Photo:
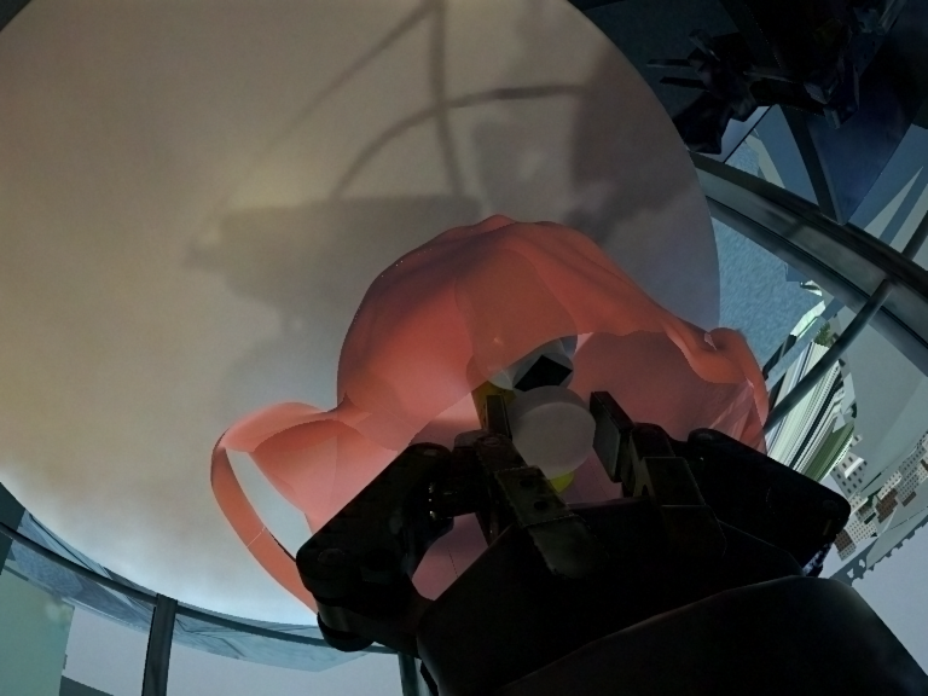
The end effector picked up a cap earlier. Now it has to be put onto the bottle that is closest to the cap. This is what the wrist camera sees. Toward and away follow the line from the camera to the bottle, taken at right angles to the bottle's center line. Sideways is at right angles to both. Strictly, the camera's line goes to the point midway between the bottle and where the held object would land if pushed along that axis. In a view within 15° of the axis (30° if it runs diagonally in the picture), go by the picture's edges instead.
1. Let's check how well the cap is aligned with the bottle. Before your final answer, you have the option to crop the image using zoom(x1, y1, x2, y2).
zoom(450, 340, 630, 520)
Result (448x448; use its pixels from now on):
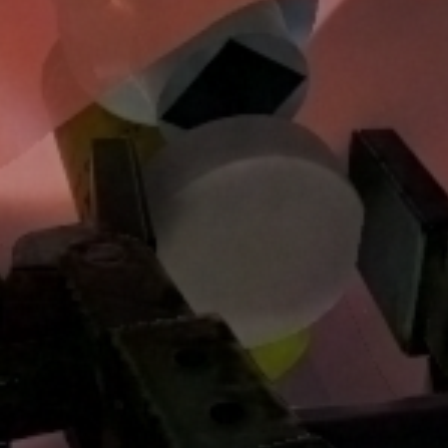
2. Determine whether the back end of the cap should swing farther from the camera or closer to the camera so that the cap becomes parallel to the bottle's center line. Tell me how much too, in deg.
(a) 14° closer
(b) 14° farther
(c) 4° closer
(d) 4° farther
b
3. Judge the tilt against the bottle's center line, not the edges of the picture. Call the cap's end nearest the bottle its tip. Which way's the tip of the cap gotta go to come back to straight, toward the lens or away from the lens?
Toward
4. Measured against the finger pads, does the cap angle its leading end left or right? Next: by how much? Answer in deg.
Left, 4°
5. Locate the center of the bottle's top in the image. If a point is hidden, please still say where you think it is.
(234, 98)
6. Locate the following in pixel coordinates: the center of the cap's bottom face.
(235, 216)
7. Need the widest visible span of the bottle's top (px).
162 px
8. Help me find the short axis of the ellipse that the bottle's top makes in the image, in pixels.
113 px
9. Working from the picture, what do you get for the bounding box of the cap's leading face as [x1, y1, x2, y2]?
[121, 114, 344, 305]
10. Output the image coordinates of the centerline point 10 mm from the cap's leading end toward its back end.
(250, 251)
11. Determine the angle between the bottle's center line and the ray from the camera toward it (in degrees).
46°
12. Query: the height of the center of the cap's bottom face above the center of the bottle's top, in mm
27.3 mm
